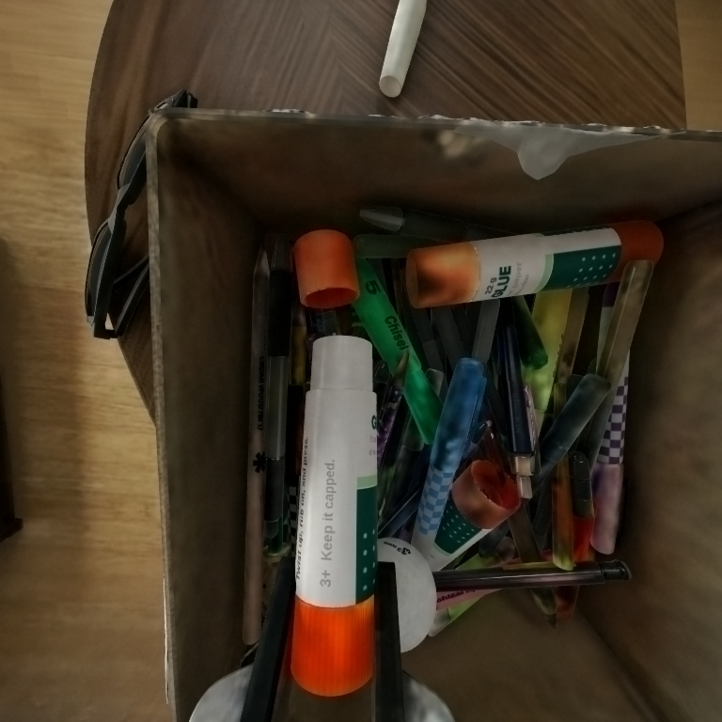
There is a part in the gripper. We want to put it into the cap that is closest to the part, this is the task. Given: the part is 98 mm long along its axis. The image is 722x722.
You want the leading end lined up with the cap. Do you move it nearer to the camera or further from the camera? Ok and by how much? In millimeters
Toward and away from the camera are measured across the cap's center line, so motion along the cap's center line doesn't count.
10.0 mm further
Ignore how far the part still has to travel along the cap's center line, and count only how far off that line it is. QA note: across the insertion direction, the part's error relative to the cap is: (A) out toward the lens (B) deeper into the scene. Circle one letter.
A
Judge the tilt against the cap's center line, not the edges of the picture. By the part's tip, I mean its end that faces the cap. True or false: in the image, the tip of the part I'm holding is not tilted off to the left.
True
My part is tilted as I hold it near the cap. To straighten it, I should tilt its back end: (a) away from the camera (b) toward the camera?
a
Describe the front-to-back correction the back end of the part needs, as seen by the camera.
Leaning away from the camera
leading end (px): x=342, y=346
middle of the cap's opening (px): x=330, y=298
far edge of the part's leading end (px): x=343, y=354
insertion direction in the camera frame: [-0.16, -0.98, 0.10]
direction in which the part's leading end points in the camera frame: [0.01, -0.96, 0.27]
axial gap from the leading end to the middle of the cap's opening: 23.5 mm
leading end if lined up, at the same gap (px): x=338, y=350
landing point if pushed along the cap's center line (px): x=334, y=289
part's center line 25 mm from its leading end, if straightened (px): x=352, y=408
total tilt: 14 degrees
